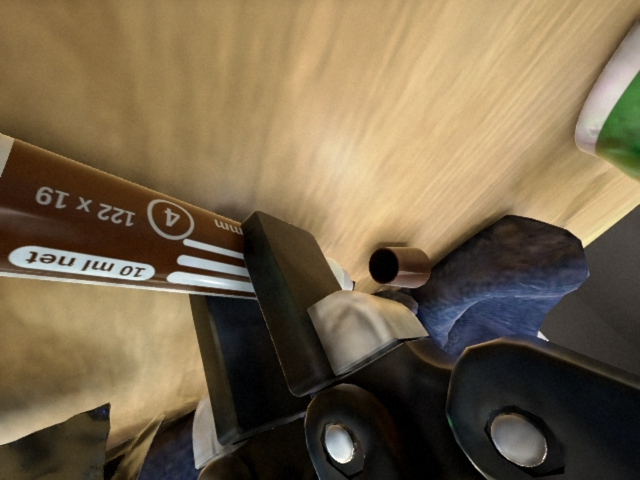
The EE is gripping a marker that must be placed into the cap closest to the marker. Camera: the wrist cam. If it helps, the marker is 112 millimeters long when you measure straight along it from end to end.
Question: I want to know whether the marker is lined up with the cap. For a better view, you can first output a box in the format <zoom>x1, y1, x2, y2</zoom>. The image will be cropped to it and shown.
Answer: <zoom>310, 210, 430, 330</zoom>
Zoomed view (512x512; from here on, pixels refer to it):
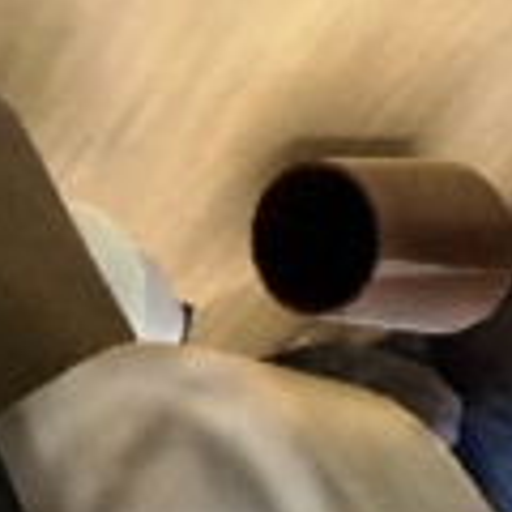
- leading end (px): (188, 326)
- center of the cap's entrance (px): (312, 238)
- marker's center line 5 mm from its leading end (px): (161, 319)
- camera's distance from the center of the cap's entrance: 11.7 cm
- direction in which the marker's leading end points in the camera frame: [0.58, 0.25, 0.77]
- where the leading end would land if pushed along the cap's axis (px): (254, 324)
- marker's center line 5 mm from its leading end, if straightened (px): (152, 327)

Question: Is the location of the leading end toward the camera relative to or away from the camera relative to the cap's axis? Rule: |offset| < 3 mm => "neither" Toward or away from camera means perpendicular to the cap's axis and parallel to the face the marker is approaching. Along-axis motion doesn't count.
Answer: away

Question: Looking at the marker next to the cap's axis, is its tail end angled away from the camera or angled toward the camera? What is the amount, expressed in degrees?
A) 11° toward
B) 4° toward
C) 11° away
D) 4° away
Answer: A

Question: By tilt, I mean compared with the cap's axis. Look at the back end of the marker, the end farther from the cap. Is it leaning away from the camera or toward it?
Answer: Toward it

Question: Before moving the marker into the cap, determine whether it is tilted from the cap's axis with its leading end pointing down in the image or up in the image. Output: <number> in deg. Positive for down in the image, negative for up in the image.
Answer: 8

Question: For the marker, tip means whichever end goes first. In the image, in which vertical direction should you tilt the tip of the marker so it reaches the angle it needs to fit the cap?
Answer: Up
